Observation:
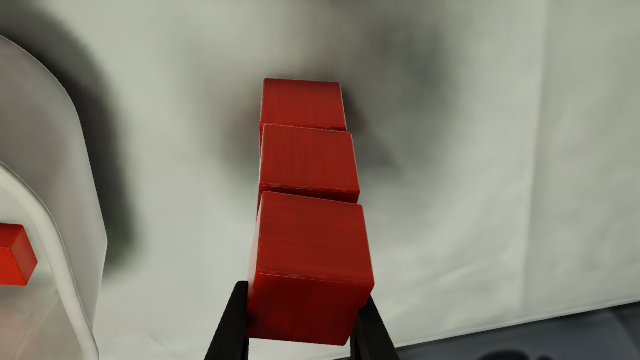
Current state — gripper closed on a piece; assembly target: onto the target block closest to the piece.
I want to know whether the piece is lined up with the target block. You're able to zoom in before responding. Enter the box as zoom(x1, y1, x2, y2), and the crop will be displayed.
zoom(190, 120, 420, 350)
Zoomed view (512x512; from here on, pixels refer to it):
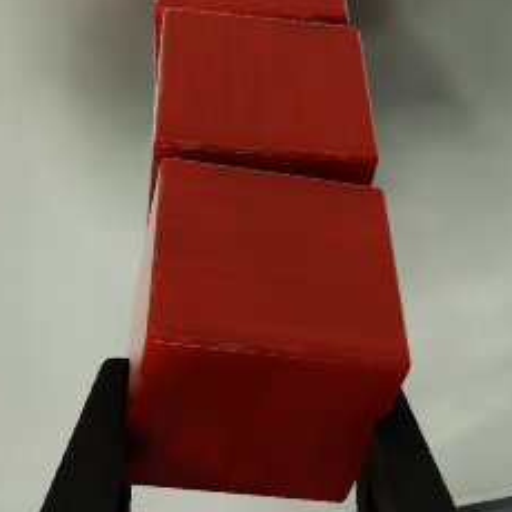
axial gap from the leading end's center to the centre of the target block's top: 2.6 mm
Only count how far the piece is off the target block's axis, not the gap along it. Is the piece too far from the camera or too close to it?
Too far from the camera, by 1.6 mm.
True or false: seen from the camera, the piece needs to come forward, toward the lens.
True
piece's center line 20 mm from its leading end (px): [254, 358]
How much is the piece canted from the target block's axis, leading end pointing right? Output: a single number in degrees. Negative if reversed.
0.5
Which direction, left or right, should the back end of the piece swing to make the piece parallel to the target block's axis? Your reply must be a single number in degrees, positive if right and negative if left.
0.5
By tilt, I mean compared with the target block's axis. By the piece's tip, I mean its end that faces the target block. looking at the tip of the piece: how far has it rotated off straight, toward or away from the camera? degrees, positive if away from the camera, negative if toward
+2.7°
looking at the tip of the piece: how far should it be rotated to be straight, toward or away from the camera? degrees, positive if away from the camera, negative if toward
-2.7°
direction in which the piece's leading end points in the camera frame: [-0.04, -0.65, 0.76]
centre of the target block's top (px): [254, 226]
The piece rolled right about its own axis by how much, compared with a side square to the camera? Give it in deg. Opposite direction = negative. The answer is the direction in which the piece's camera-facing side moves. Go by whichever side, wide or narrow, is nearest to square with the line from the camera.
12.2
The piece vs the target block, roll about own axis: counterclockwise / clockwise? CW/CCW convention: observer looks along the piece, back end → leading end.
clockwise
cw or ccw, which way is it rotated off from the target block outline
cw
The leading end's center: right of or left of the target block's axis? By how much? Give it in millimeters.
0.3 mm left
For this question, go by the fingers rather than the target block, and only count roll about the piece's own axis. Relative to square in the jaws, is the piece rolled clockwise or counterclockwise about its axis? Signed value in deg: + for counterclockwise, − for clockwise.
-9.9
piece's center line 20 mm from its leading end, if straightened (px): [256, 362]
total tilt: 2.8°
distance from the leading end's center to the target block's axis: 1.6 mm
